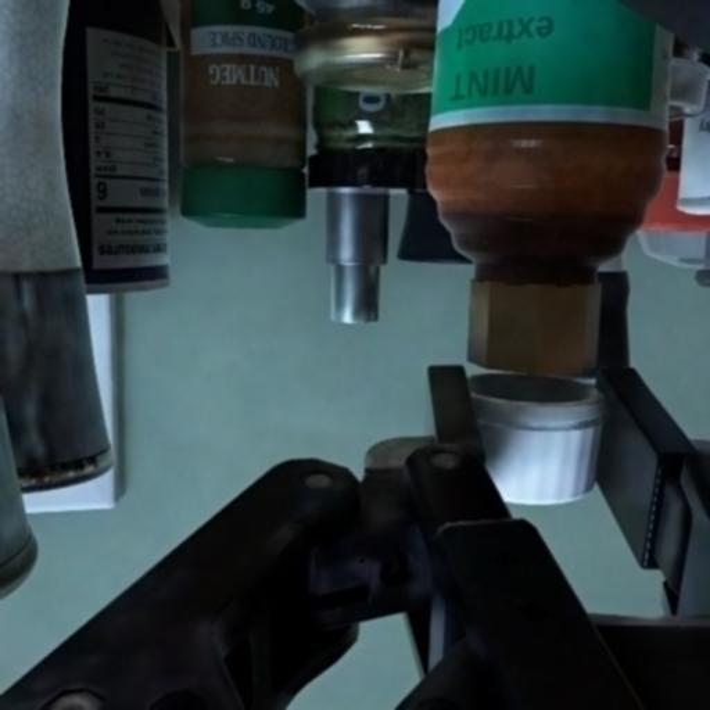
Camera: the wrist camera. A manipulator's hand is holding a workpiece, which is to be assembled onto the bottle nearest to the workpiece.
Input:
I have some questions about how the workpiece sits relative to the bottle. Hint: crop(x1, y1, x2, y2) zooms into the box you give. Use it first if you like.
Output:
crop(420, 260, 670, 510)
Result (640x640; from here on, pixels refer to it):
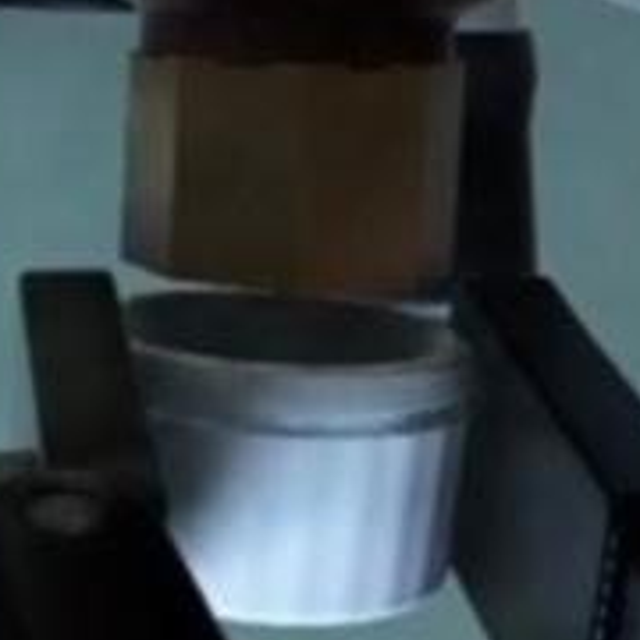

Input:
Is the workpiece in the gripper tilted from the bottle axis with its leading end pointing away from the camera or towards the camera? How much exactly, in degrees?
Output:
Towards, 1°

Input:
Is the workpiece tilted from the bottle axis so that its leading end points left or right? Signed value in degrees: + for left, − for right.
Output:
0
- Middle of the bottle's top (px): [283, 266]
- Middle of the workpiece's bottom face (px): [276, 326]
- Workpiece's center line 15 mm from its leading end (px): [265, 515]
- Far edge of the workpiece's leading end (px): [278, 289]
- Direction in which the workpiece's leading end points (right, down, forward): [0.02, -0.98, -0.18]
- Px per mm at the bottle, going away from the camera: 2.0
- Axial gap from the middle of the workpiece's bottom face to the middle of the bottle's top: 0.44 cm
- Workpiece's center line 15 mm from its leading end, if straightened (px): [265, 516]
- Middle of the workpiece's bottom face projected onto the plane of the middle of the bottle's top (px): [279, 269]
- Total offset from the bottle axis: 0.15 cm
